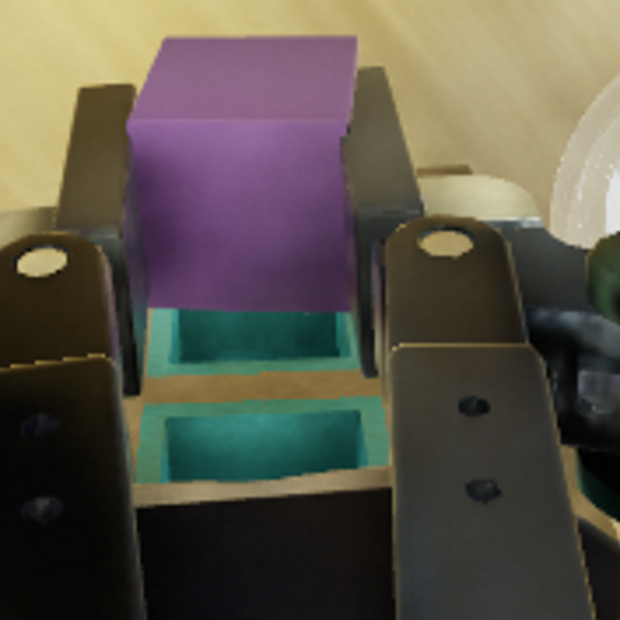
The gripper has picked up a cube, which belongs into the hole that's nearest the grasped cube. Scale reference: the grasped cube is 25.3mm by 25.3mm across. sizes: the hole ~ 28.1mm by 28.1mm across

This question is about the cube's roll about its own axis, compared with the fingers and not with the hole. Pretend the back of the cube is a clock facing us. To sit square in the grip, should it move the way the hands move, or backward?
It should move backward, 9°.
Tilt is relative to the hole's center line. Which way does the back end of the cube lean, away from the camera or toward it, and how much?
Toward the camera, 4 degrees.
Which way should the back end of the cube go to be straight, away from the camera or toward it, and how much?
Away from the camera, 4 degrees.
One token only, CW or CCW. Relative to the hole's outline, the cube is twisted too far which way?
CW
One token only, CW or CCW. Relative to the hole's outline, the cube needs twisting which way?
CCW
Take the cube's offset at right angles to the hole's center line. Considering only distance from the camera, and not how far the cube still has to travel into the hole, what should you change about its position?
Move it closer to the camera
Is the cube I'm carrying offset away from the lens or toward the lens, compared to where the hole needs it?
It's offset away from the lens.
